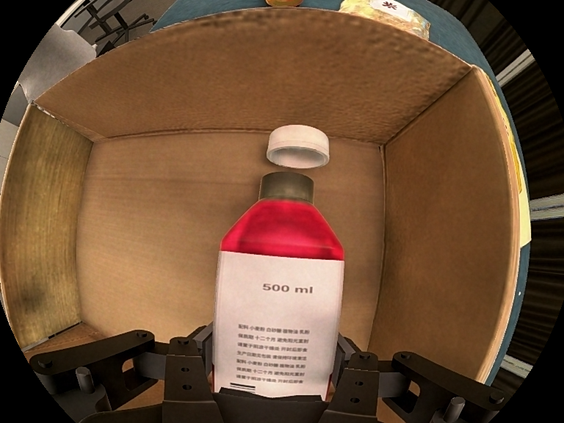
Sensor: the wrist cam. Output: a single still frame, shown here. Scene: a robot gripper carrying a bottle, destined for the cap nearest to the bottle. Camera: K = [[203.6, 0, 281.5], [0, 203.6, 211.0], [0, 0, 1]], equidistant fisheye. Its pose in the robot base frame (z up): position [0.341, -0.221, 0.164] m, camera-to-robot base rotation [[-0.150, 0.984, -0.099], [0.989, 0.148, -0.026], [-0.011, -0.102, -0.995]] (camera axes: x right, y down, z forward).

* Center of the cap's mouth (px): x=297, y=159
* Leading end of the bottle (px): x=287, y=183
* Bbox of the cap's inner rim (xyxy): [270, 147, 325, 168]
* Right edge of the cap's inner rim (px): x=325, y=161
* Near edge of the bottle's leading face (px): x=287, y=171
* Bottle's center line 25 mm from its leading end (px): x=284, y=220
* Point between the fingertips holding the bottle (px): x=274, y=343
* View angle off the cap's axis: 69°
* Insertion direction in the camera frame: [0.09, -0.99, 0.10]
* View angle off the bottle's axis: 67°
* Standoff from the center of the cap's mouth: 17 mm
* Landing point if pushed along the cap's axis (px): x=289, y=158
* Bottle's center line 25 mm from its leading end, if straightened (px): x=284, y=221
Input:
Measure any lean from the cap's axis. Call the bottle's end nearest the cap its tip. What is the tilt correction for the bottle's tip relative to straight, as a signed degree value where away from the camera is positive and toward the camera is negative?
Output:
-10°
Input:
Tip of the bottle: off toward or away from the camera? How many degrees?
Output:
Away, 10°
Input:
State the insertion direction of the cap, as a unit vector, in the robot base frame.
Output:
[-1.00, -0.06, 0.00]
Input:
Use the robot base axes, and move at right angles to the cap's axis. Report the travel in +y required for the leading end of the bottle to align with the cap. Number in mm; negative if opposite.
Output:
+5
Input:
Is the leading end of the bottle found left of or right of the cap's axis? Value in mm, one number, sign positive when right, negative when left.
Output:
-5
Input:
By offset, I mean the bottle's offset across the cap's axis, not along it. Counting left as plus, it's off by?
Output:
5 mm
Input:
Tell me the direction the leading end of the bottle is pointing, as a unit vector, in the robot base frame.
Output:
[-0.98, -0.07, -0.17]
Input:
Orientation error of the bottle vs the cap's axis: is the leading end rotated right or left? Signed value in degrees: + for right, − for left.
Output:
-1
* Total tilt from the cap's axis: 10°
